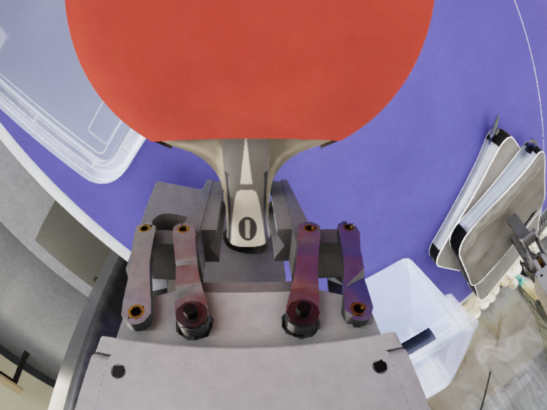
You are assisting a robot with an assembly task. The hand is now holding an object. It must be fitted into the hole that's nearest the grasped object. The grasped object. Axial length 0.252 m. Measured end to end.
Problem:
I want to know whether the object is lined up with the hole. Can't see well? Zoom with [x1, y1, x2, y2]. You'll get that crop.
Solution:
[190, 90, 400, 300]
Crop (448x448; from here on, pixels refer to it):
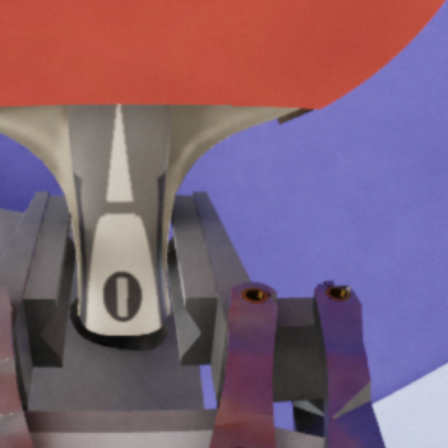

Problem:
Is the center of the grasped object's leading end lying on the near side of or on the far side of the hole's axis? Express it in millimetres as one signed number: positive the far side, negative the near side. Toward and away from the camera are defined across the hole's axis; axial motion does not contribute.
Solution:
-0.1

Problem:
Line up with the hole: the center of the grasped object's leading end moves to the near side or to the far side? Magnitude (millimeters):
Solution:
0.1 mm to the far side

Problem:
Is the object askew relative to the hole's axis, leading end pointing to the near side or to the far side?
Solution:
Far side

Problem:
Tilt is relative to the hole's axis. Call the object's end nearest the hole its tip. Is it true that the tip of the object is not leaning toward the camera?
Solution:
Yes

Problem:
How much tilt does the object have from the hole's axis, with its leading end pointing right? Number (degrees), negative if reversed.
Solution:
12

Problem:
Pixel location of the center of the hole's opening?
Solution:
[119, 319]

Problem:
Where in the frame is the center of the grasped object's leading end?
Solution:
[123, 309]

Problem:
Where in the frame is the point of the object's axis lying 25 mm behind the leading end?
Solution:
[122, 270]

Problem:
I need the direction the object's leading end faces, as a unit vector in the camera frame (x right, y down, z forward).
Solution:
[-0.06, 0.62, 0.78]

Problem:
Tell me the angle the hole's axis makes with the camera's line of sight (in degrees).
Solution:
41

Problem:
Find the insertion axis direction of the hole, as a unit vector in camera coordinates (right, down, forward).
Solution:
[-0.31, 0.70, 0.64]

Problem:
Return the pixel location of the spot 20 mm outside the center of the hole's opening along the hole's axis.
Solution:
[133, 286]

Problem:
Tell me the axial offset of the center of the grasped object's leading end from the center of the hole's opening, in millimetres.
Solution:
6.4

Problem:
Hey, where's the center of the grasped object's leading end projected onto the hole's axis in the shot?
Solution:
[123, 309]

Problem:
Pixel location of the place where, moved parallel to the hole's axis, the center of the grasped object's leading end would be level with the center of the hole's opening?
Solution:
[119, 319]

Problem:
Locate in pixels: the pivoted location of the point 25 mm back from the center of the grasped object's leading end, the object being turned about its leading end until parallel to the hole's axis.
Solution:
[141, 264]
